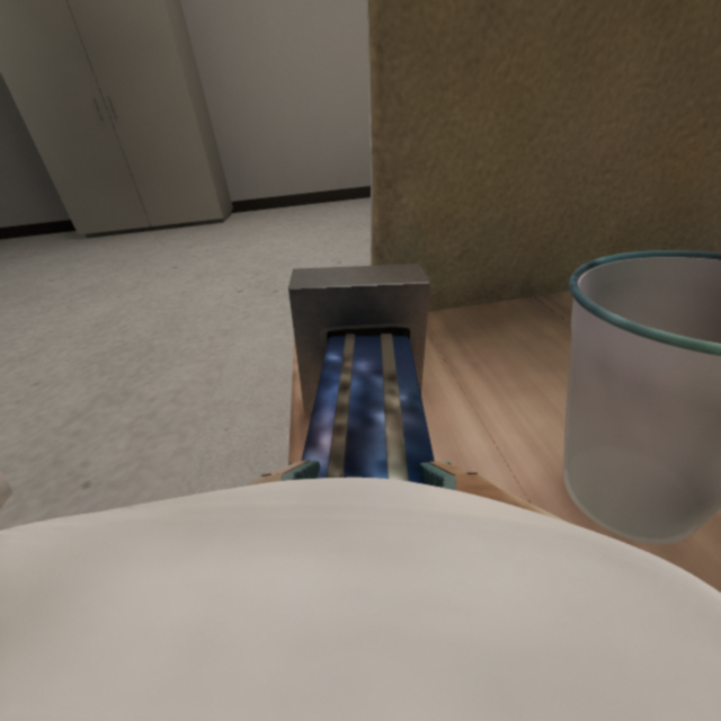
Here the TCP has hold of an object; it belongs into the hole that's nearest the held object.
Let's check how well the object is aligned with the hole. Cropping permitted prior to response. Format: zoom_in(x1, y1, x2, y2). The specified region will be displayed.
zoom_in(220, 270, 490, 540)
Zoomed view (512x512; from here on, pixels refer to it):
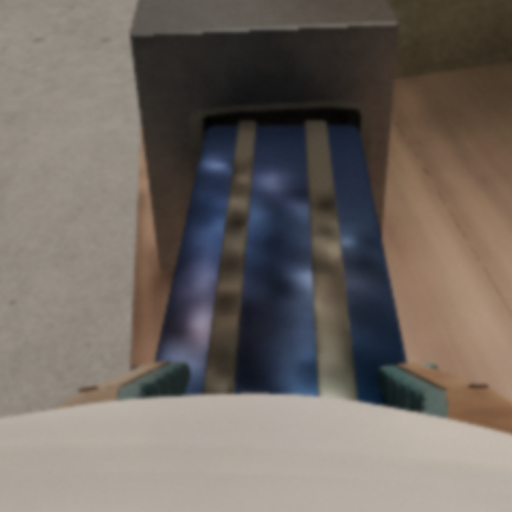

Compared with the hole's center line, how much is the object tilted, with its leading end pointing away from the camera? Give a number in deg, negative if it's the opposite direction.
4

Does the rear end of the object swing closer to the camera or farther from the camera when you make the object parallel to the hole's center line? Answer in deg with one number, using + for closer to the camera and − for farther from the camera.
-4

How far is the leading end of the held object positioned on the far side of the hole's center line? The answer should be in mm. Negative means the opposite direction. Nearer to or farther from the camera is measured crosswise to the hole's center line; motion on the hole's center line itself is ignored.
0.2

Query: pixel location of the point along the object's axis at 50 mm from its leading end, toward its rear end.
[281, 233]

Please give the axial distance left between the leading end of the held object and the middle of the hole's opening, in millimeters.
4.7 mm

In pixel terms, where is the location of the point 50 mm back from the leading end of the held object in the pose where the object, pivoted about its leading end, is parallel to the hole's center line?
[296, 240]

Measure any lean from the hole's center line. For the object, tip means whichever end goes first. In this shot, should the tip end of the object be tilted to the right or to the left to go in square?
It should be tilted to the left.

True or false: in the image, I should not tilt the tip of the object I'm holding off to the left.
False

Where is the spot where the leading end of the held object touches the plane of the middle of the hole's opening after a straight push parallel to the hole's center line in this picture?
[281, 152]

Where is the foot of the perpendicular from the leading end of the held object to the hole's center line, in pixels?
[282, 158]

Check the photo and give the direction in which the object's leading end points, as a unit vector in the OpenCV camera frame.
[0.02, -0.48, 0.88]

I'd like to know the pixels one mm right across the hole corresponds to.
2.6

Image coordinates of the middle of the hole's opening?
[281, 152]
